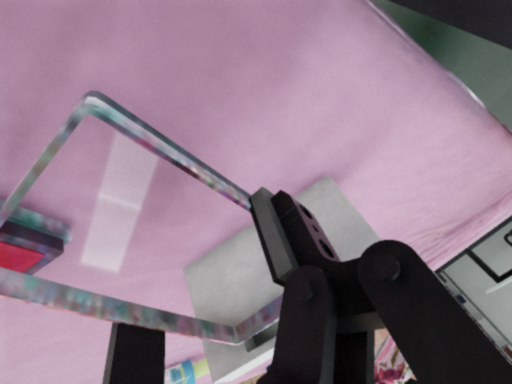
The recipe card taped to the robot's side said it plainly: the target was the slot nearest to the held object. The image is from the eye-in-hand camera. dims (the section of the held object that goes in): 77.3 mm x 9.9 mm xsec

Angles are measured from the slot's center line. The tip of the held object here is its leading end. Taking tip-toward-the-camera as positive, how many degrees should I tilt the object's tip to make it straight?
-16.7 degrees
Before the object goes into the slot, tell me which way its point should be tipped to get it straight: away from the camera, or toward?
Away
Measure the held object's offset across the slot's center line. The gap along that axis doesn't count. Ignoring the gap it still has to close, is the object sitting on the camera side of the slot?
No
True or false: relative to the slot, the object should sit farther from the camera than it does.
False
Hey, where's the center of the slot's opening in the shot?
(299, 310)
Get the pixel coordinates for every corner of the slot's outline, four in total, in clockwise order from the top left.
(240, 334), (352, 267), (363, 284), (247, 353)
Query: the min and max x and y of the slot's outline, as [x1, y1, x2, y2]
[240, 267, 363, 353]
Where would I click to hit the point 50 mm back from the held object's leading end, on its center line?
(222, 275)
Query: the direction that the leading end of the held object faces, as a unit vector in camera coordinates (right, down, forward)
[0.63, 0.49, 0.61]
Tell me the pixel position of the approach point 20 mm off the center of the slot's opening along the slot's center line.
(288, 305)
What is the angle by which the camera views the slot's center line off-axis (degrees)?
17.1°
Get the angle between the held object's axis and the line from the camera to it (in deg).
36.4°
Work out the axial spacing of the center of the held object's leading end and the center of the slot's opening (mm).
15.6 mm
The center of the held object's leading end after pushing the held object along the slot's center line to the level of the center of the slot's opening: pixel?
(294, 307)
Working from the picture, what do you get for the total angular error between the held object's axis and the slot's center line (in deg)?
16.8°
